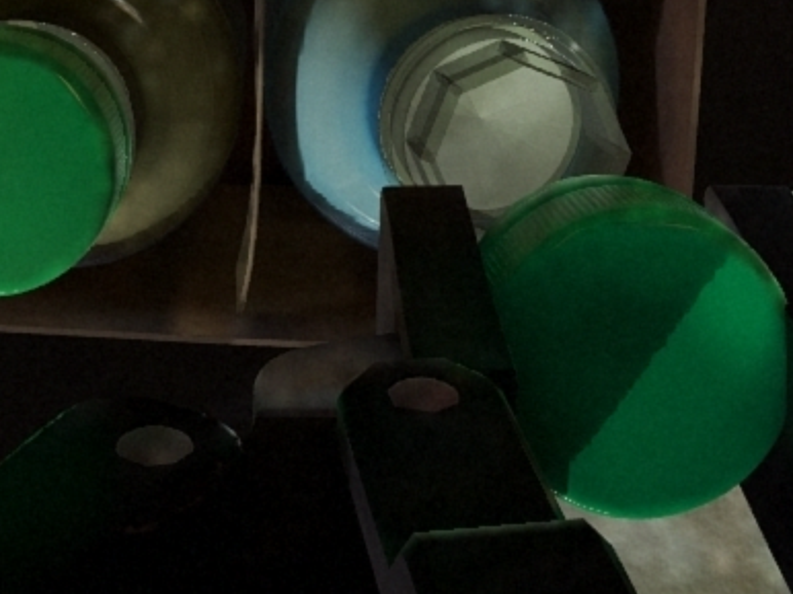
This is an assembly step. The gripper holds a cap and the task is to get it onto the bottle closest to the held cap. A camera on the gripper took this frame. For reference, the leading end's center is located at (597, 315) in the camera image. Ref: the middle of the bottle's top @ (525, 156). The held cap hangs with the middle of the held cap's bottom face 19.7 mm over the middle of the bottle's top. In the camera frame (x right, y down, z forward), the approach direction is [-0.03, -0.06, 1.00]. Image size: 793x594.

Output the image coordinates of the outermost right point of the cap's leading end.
(739, 314)

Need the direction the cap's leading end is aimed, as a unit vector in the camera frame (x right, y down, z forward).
[-0.02, -0.05, 1.00]

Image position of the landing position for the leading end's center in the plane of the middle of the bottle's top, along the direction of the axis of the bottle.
(557, 269)

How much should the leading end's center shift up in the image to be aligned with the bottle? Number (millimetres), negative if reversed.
11.2

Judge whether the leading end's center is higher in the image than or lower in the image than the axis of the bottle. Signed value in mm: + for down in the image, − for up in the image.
11.2

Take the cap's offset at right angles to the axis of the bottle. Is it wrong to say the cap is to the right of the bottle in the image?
No

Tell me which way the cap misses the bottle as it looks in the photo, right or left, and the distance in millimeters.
Right, 3.2 millimeters
